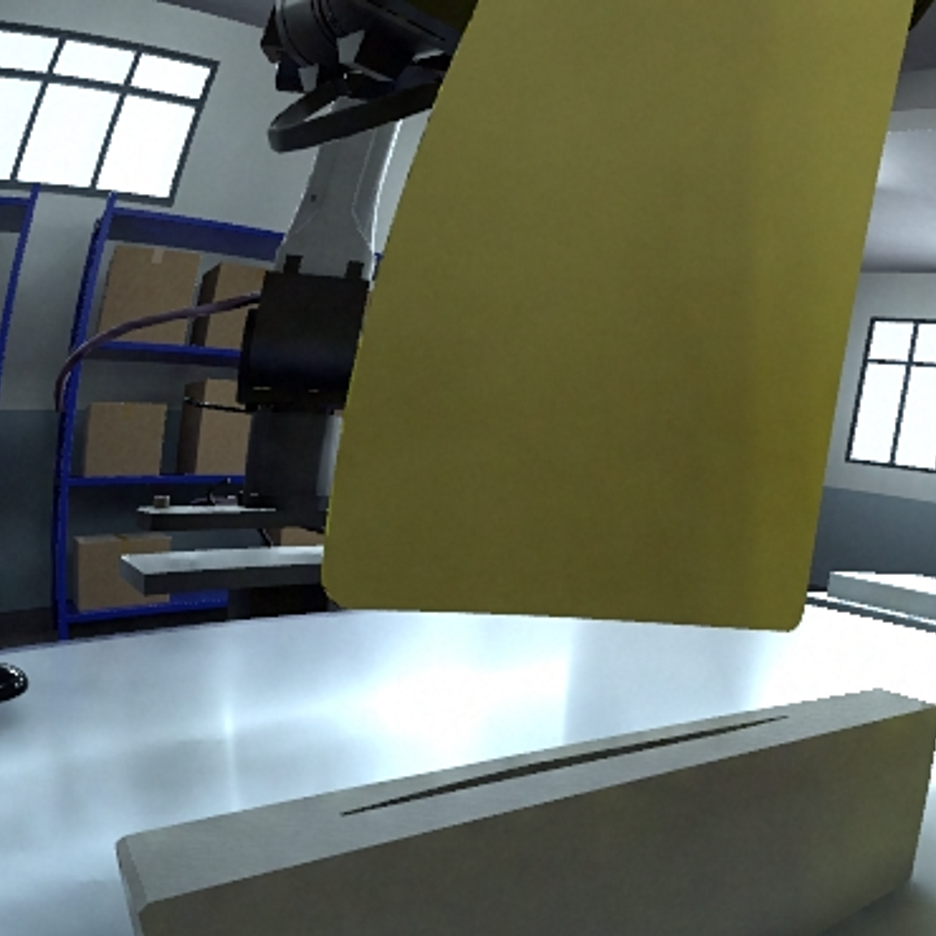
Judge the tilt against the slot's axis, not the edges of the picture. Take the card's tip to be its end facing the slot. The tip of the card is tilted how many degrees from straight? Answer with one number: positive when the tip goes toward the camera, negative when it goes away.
+6°
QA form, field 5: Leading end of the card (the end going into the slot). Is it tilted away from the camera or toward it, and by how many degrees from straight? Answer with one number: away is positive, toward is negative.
-6°
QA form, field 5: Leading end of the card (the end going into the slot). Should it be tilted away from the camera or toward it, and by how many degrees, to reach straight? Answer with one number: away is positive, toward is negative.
6°
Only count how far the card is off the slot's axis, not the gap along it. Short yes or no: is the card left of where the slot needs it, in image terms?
Yes
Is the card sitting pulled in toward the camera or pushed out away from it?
Pulled in toward the camera, 4.1 mm.
